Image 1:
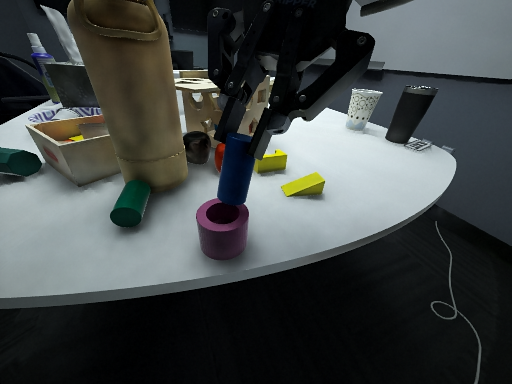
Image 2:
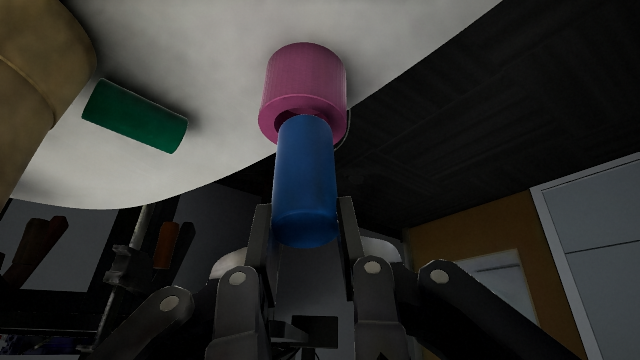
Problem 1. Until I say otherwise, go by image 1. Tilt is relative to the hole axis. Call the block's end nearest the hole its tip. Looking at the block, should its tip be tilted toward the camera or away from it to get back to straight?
away
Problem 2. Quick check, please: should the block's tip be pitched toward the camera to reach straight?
No
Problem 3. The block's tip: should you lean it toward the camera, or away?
away
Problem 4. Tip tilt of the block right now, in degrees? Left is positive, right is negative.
+11°
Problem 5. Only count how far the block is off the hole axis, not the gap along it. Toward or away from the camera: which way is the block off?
Away from the camera
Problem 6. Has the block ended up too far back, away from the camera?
Yes
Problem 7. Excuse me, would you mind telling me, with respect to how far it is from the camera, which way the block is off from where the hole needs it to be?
Too far from the camera
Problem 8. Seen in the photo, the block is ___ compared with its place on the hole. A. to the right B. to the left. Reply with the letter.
A
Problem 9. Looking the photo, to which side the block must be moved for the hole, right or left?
Left
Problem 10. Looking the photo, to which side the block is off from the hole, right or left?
Right
